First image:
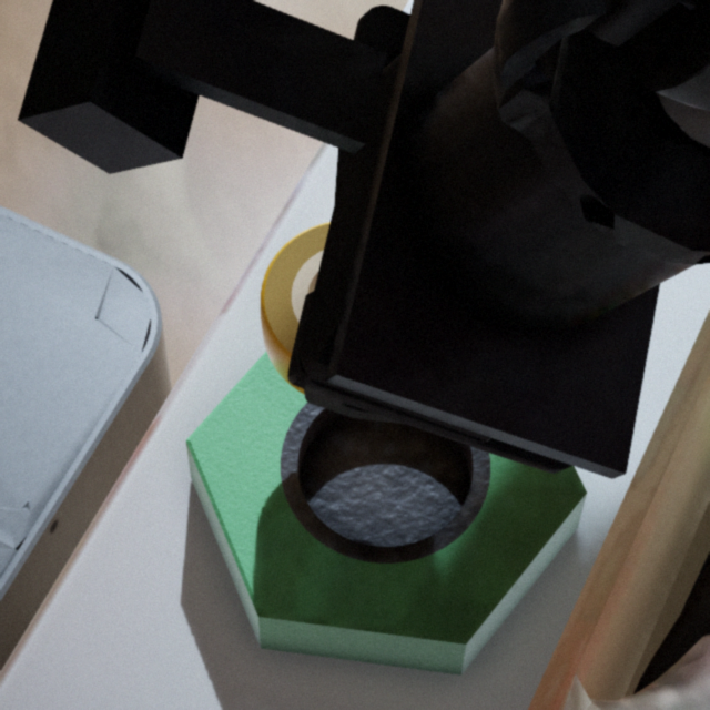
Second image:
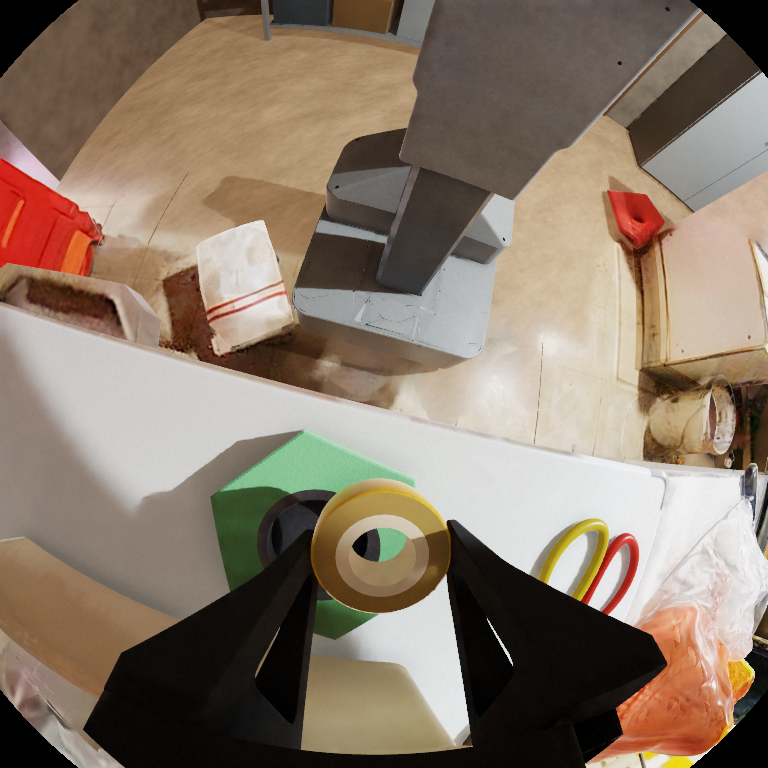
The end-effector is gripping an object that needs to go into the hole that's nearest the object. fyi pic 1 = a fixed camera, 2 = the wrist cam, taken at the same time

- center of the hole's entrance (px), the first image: (385, 465)
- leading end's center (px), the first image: (348, 328)
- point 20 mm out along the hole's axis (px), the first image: (387, 431)
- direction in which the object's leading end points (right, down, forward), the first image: [-0.01, 0.41, 0.91]
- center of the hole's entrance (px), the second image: (318, 548)
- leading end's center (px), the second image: (378, 536)
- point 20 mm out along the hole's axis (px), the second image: (316, 568)
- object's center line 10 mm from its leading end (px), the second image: (380, 547)
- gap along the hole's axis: 27 mm
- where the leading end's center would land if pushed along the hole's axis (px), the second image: (370, 515)
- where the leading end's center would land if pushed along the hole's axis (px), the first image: (347, 376)
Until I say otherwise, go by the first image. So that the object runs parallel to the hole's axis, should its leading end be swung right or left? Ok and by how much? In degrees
0 degrees
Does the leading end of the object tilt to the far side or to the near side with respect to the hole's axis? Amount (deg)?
3 degrees to the far side
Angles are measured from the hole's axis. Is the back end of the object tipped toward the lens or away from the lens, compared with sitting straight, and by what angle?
Toward the lens, 3°
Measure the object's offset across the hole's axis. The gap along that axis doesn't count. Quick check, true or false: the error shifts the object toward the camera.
False
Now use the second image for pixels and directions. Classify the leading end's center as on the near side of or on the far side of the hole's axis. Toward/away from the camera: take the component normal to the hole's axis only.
near side
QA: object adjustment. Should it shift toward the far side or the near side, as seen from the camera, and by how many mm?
Far side, 14 mm
